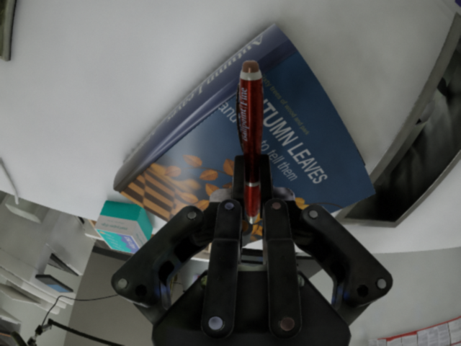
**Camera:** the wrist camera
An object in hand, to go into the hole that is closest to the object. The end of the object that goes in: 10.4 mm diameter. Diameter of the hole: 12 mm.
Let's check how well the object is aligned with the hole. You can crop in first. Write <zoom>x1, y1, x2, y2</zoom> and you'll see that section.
<zoom>200, 160, 300, 260</zoom>
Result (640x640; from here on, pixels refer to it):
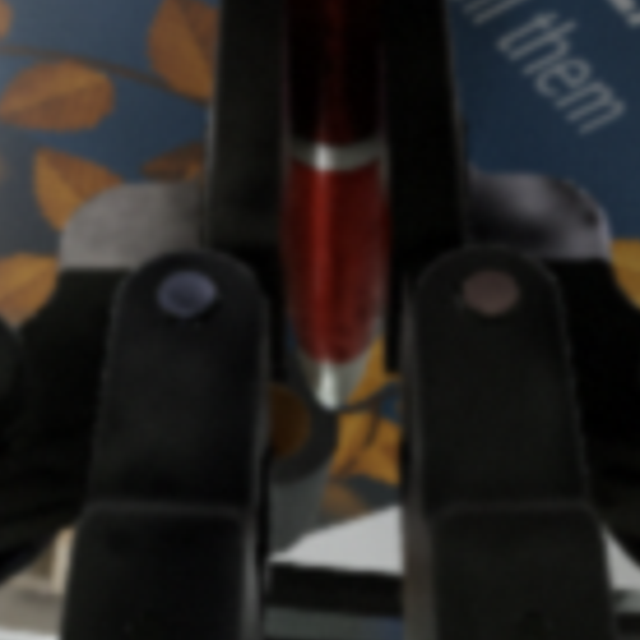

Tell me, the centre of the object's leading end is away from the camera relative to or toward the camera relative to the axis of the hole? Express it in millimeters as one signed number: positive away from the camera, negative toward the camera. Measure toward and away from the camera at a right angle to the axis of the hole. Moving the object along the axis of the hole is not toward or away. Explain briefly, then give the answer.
Leading end at (333, 397), hole at (265, 420)
Gap along the axis ≈ 11.1 mm
Pushed straight in, it lands at (322, 437)
Its miss has a component of 3.3 px toward the camera
Scale that way ≈ 5.93 px/mm
Offset = 3.3 / 5.93 = 0.6 mm
Answer: -0.6

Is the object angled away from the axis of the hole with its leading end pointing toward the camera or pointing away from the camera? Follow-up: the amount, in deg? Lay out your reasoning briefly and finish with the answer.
If it were straight, the object would be seen about 32° from end-on
It's seen about 33° from end-on
Its back end leans 33 - 32 = 1° away from the camera, so its leading end points toward the camera
Answer: 1° toward

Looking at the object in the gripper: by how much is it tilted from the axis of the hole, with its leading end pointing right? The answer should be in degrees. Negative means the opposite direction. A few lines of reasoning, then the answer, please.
Leading end at (333, 397)
50 mm back along its center line: (333, 150)
If it were straight, that would be at (395, 160)
The difference has a component of 63.2 px left
At about 9.09 px/mm, that's 63.2 / 9.09 = 7.0 mm
Its back end leans asin(7.0 / 50) = 8° that way, so its leading end points right
Answer: +8

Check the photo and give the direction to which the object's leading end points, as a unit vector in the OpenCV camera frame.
[0.07, 0.71, 0.70]

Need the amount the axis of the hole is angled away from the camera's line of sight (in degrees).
31

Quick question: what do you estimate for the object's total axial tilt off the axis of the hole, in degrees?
8
